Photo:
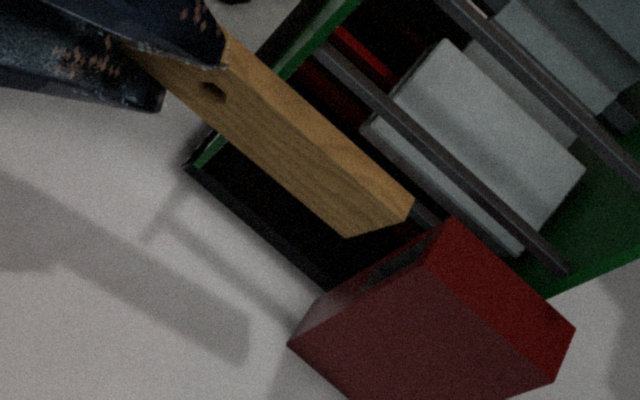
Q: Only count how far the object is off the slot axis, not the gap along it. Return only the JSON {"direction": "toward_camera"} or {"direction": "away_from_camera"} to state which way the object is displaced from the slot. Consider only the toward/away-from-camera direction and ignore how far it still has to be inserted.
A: {"direction": "toward_camera"}

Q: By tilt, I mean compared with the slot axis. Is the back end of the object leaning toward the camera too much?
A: Yes

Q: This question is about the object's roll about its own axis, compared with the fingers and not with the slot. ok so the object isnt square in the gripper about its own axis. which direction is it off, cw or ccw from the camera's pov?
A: cw

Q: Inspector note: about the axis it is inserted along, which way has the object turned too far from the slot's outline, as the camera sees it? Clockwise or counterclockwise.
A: clockwise

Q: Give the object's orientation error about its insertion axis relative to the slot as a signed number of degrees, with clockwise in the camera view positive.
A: 6.1°

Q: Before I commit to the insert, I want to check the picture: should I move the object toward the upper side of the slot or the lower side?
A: Move it toward the lower side in the picture.
